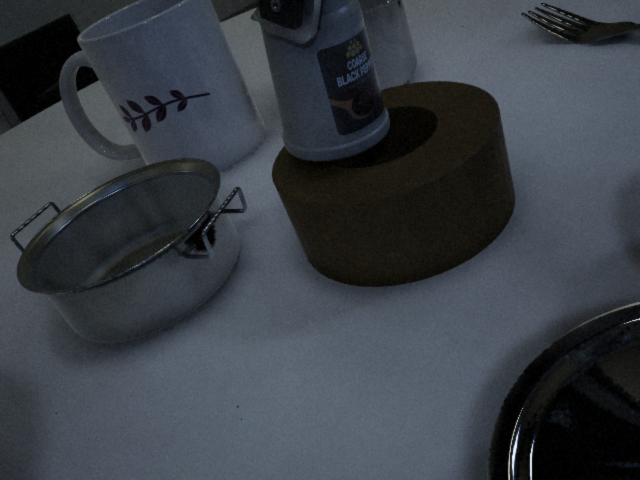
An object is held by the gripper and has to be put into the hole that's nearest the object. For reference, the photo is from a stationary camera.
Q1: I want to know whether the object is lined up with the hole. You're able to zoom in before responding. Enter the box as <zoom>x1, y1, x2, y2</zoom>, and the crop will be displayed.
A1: <zoom>90, 40, 430, 380</zoom>
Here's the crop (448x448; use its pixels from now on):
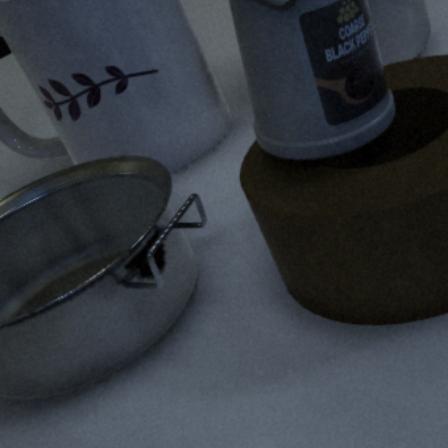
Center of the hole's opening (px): (381, 125)
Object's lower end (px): (325, 124)
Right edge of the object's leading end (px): (394, 108)
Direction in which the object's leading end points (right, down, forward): [0.21, 0.78, 0.59]
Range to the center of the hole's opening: 25.7 cm
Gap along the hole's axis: 5.2 mm
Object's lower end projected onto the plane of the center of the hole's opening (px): (330, 138)

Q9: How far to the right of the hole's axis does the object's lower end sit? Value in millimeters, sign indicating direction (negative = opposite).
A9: -16.6

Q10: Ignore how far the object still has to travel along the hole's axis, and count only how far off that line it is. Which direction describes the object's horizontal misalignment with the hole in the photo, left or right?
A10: Left

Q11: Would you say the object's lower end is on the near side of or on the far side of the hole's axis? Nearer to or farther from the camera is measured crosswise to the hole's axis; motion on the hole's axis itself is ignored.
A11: Far side

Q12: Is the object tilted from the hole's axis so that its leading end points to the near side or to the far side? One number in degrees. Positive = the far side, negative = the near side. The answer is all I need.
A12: +2

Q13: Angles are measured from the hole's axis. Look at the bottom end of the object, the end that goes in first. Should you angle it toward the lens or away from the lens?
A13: toward

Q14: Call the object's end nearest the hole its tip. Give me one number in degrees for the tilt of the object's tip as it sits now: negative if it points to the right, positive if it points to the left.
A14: +7°
